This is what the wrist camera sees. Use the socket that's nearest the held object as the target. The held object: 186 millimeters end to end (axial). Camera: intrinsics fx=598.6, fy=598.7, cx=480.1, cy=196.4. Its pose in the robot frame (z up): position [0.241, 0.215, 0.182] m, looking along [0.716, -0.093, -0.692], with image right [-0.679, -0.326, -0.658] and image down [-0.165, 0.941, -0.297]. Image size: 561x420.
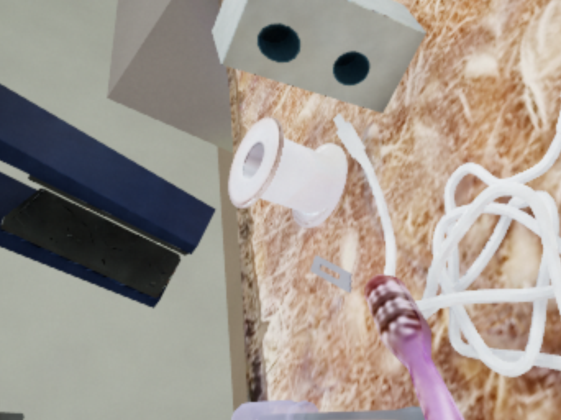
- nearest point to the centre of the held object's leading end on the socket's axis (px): [380, 275]
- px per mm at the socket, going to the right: 2.2
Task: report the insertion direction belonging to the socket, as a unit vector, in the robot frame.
[0.86, -0.51, 0.00]
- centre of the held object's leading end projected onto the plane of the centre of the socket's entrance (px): [281, 50]
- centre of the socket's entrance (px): [279, 43]
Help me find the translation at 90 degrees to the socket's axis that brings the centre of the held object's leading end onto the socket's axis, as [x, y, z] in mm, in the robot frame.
[-1.3, -2.2, 2.7]
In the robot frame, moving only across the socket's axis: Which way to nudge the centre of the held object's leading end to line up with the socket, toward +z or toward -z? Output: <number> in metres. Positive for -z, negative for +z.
-0.0027
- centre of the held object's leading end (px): [382, 282]
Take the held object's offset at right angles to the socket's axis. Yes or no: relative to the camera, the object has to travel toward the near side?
Yes
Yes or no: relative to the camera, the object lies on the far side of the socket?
Yes
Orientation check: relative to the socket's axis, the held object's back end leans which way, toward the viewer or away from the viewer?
toward
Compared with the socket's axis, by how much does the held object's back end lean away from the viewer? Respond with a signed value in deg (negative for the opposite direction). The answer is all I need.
-14.0
